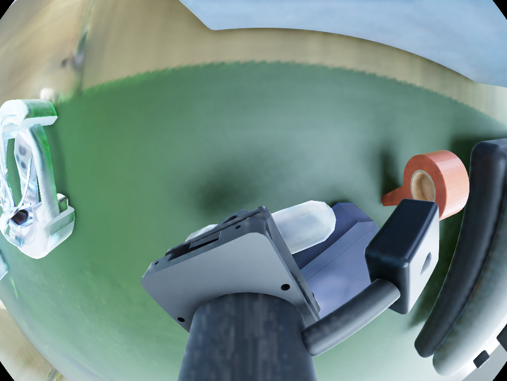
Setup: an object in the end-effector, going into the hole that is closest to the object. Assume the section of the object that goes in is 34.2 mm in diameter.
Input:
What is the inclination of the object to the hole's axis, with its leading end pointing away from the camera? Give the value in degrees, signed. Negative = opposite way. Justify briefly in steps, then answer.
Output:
If it were straight, the object would be seen about 74° from end-on
It's seen about 84° from end-on
Its rear end leans 84 - 74 = 10° away from the camera, so its leading end points towards the camera
Answer: -10
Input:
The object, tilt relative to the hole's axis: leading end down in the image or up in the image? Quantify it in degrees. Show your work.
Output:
Leading end at (333, 214)
30 mm back along its center line: (299, 227)
If it were straight, that would be at (298, 222)
The difference has a component of 5.0 px down in the image
At about 1.25 px/mm, that's 5.0 / 1.25 = 4.0 mm
Its rear end leans asin(4.0 / 30) = 8° that way, so its leading end points up in the image
Answer: up, 8 degrees
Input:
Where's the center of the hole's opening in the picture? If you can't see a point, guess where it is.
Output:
(422, 190)
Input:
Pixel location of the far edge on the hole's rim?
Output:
(412, 193)
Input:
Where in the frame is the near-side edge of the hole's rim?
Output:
(433, 186)
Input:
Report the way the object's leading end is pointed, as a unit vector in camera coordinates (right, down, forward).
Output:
[0.91, -0.35, -0.20]
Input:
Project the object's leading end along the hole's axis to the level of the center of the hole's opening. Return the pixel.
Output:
(425, 189)
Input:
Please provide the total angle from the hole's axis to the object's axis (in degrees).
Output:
13 degrees
